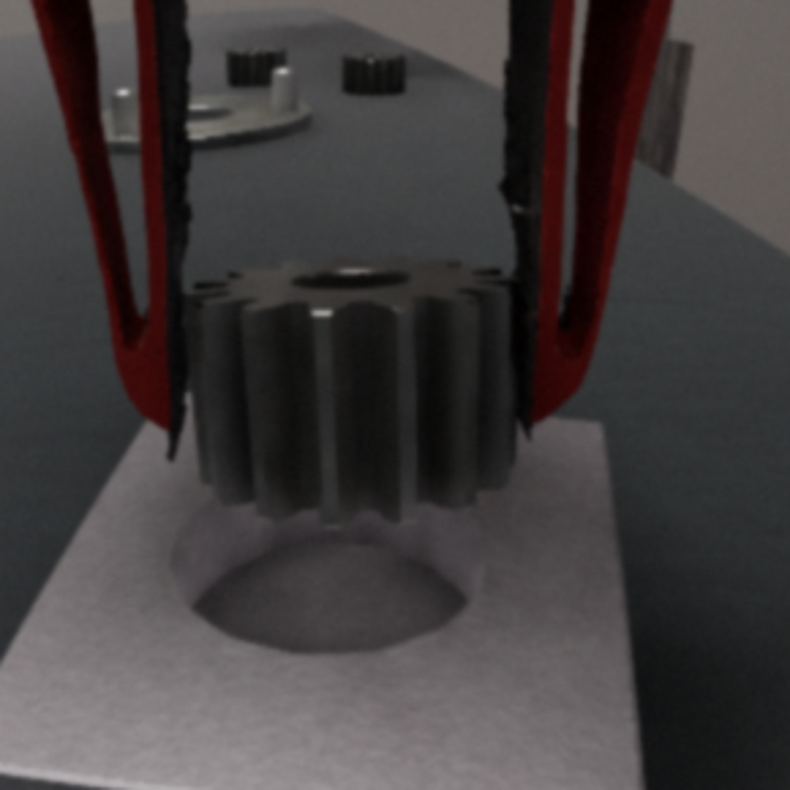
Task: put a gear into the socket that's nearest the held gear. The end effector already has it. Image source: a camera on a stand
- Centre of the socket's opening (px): (329, 547)
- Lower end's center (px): (357, 465)
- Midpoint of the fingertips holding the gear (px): (355, 400)
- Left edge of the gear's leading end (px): (201, 473)
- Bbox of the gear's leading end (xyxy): [200, 418, 514, 529]
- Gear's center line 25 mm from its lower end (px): (351, 283)
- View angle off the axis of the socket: 54 degrees
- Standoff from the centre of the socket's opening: 12.9 mm
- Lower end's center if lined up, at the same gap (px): (328, 470)
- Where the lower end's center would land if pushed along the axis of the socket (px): (357, 542)

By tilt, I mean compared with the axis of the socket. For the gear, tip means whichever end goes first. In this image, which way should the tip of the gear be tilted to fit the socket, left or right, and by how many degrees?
Left, 2 degrees

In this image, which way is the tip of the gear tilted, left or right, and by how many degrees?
Right, 2 degrees

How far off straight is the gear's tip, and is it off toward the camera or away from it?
11°, toward the camera

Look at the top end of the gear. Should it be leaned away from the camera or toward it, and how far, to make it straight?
Toward the camera, 11 degrees
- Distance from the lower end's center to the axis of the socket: 4.2 mm
